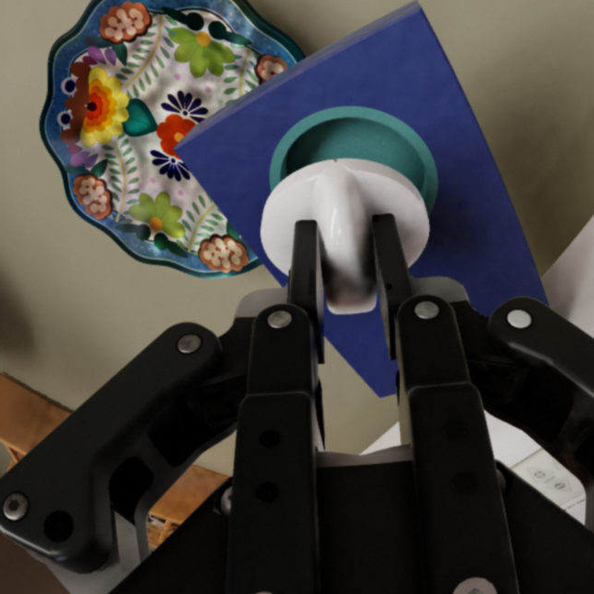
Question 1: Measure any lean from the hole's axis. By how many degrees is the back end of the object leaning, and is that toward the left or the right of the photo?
8°, toward the right.

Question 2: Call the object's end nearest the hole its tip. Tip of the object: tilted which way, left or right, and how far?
8° to the left

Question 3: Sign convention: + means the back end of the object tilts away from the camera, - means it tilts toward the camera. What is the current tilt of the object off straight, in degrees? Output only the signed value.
+8
